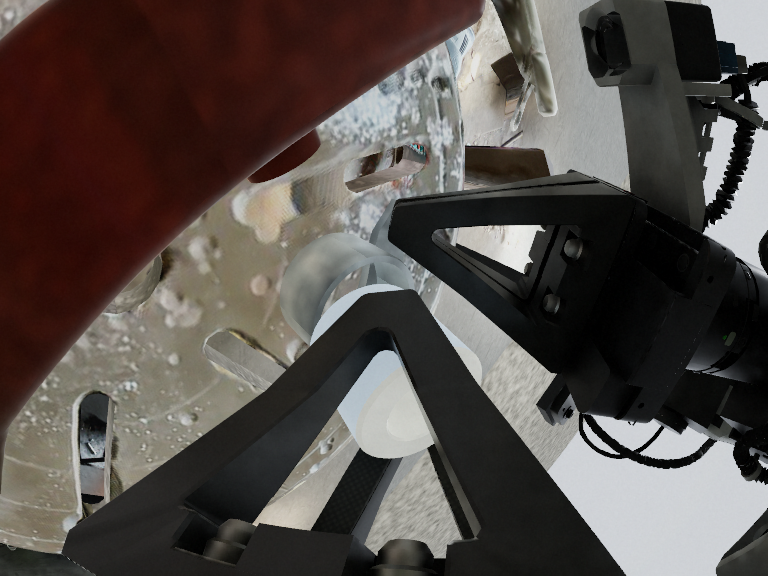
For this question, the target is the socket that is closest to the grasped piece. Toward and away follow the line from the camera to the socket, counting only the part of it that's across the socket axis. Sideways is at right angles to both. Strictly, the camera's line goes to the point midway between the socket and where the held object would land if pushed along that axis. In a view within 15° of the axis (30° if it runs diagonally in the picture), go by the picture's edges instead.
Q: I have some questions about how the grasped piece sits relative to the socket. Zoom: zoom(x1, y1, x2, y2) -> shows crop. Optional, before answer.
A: zoom(200, 150, 500, 450)
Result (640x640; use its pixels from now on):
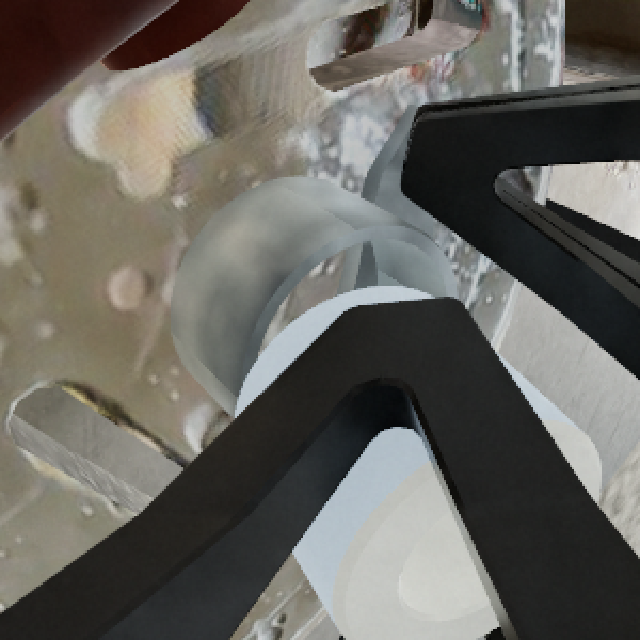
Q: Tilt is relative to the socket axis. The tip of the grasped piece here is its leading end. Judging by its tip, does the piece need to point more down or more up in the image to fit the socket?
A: down
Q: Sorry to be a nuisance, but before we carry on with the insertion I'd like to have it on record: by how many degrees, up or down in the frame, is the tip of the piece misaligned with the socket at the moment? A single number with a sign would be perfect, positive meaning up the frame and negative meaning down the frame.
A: +9°
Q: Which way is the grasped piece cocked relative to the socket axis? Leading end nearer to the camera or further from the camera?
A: Further
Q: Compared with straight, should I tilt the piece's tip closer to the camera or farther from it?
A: Closer to the camera.
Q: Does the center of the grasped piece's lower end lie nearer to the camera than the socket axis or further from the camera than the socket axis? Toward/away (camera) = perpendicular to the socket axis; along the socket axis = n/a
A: Nearer
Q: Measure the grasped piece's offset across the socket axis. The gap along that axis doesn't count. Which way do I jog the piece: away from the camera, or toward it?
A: away
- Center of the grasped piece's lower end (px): (352, 395)
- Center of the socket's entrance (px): (358, 351)
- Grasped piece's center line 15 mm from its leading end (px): (405, 462)
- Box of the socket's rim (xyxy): [254, 240, 448, 453]
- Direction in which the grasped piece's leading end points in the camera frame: [-0.47, -0.46, 0.76]
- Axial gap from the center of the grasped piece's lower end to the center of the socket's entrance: 9.6 mm
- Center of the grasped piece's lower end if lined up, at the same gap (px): (398, 381)
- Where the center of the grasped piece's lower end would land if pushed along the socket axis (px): (312, 363)
